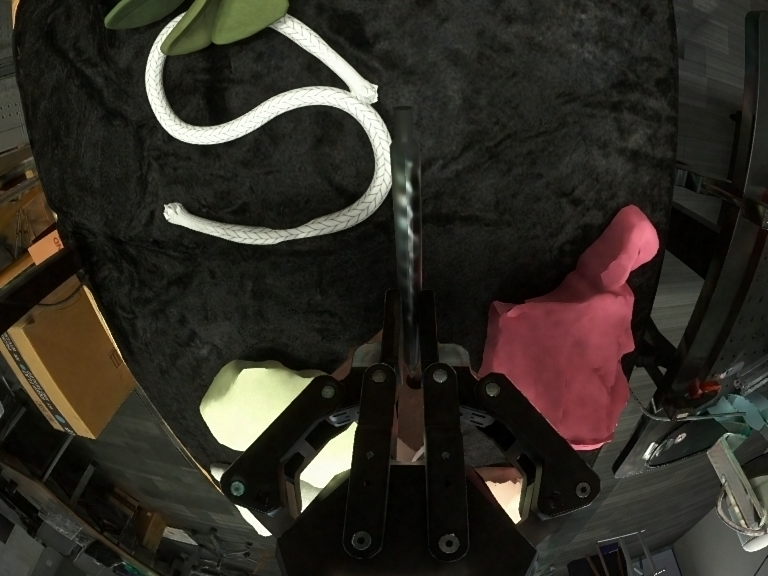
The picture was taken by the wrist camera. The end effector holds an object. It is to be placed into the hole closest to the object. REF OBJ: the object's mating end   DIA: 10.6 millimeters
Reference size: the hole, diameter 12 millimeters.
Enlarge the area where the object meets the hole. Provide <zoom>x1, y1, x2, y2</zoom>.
<zoom>350, 340, 450, 440</zoom>
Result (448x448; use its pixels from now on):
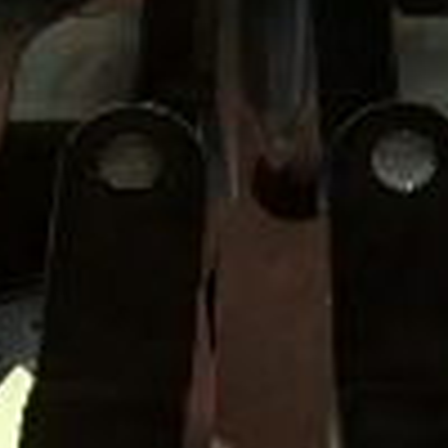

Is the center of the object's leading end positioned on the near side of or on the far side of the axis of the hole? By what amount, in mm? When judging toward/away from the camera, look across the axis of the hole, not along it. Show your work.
Leading end at (278, 163), hole at (294, 181)
Gap along the axis ≈ 14.5 mm
Pushed straight in, it lands at (269, 205)
Its miss has a component of 30.0 px to the near side
Scale that way ≈ 6.8 px/mm
Offset = 30.0 / 6.8 = 4.4 mm
Answer: 4.4 mm to the near side

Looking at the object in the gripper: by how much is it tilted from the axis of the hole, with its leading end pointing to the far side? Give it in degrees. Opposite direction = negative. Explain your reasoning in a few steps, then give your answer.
If it were straight, the object would be seen about 24° from end-on
It's seen about 33° from end-on
Its back end leans 33 - 24 = 9° to the far side, so its leading end points to the near side
Answer: -9

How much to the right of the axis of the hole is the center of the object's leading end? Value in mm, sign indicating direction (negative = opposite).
-2.6
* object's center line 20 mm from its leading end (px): (277, 69)
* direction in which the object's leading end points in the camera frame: [0.07, 0.73, 0.68]
